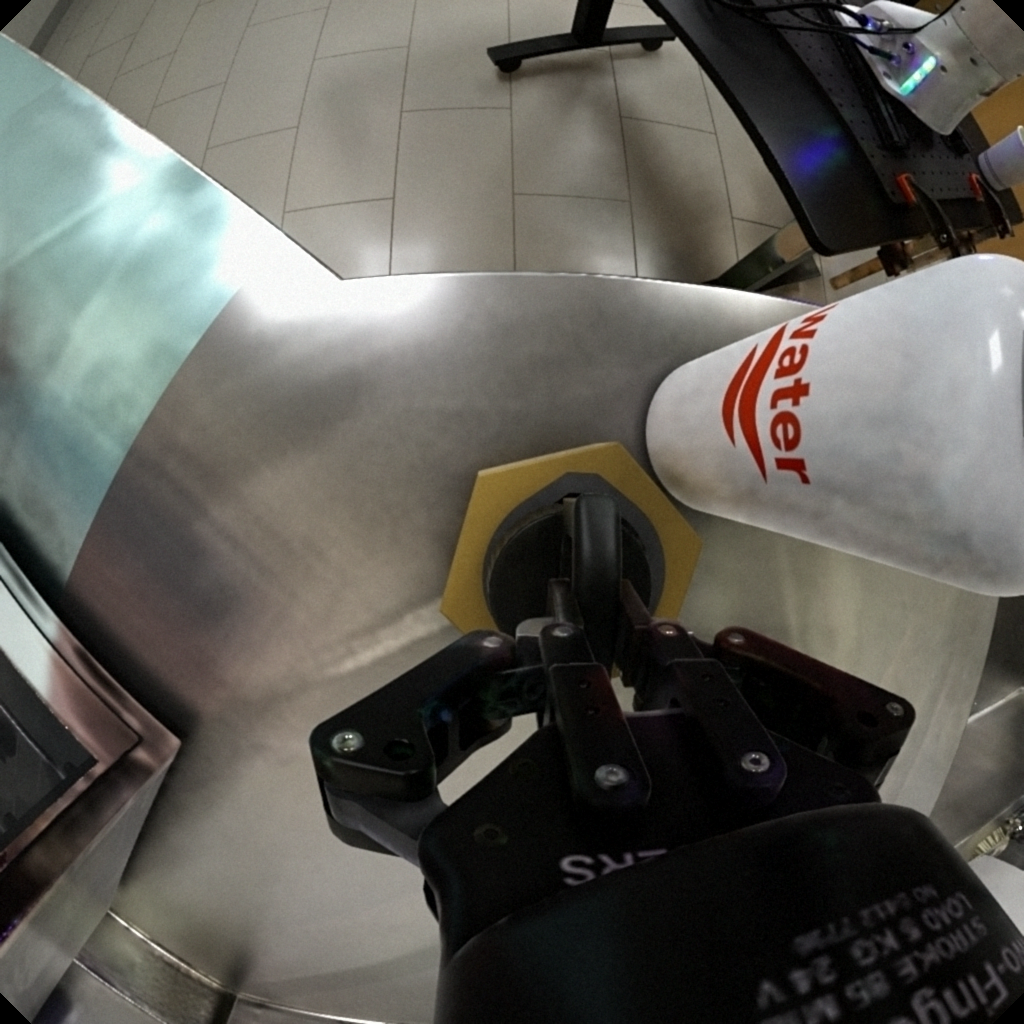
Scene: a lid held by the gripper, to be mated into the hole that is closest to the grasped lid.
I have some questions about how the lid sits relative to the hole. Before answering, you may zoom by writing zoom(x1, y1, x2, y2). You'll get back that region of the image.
zoom(370, 440, 650, 720)
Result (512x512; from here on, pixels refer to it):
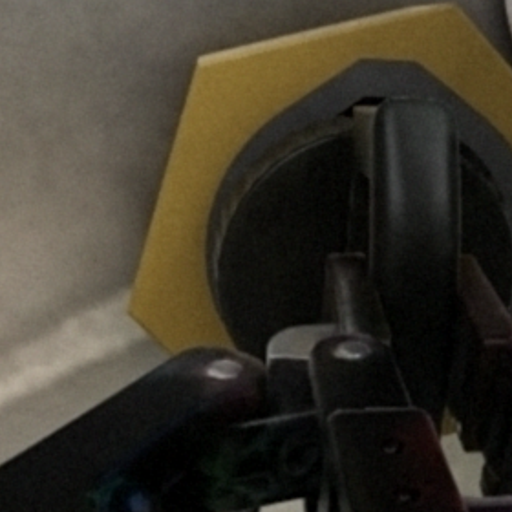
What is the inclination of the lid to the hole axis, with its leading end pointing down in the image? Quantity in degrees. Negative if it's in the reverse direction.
-1
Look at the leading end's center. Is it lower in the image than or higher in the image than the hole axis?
higher
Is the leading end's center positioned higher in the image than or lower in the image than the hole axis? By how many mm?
higher, 1.0 mm
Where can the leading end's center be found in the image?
x=355, y=255
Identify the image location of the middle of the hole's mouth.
x=378, y=252
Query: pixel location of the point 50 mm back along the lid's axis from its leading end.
x=395, y=324
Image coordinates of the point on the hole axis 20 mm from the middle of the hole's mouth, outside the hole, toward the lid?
x=394, y=273
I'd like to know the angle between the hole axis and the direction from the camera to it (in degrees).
18 degrees
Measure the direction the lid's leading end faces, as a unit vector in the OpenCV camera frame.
[-0.05, -0.13, 0.99]
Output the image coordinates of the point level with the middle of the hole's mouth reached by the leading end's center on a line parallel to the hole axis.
x=351, y=249
